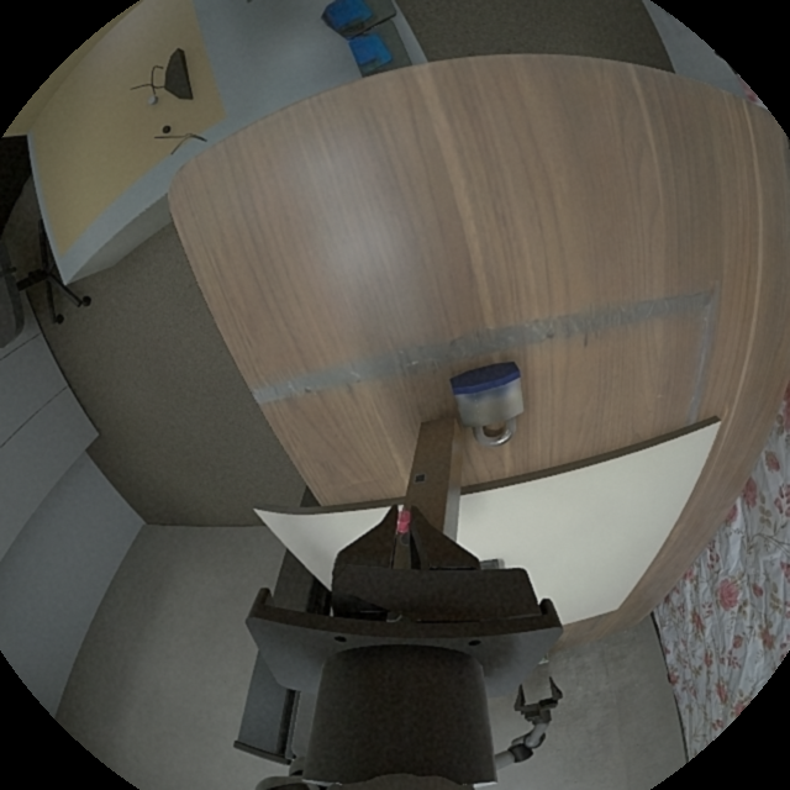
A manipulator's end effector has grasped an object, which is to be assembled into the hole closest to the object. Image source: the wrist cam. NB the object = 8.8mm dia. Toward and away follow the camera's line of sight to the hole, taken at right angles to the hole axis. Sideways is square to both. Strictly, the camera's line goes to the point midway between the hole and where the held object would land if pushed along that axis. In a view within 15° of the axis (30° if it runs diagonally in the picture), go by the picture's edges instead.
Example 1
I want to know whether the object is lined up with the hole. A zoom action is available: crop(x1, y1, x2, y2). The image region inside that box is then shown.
crop(350, 450, 480, 580)
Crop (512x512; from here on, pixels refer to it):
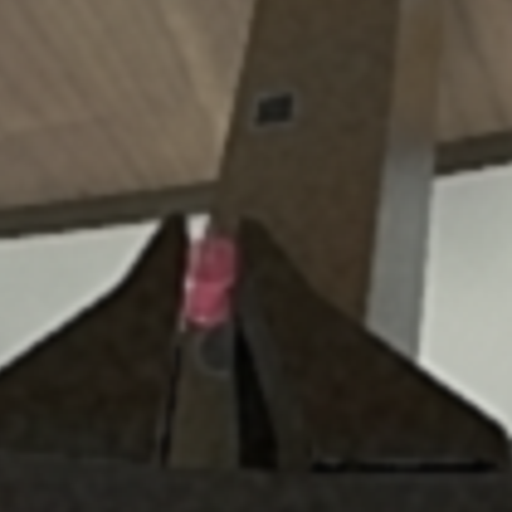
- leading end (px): (204, 306)
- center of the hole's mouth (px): (228, 344)
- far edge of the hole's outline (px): (215, 325)
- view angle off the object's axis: 32°
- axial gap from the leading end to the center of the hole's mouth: 11.4 mm
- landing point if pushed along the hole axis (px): (230, 343)
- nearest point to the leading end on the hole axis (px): (203, 307)
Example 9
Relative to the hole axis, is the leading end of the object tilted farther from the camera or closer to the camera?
farther
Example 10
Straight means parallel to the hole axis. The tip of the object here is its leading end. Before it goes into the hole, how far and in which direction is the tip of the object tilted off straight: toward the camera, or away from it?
15° away from the camera
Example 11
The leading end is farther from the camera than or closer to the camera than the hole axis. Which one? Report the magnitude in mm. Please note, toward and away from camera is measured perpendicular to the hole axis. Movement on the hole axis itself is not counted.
0.1 mm farther
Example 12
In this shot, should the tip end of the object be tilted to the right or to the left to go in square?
It should be tilted to the right.
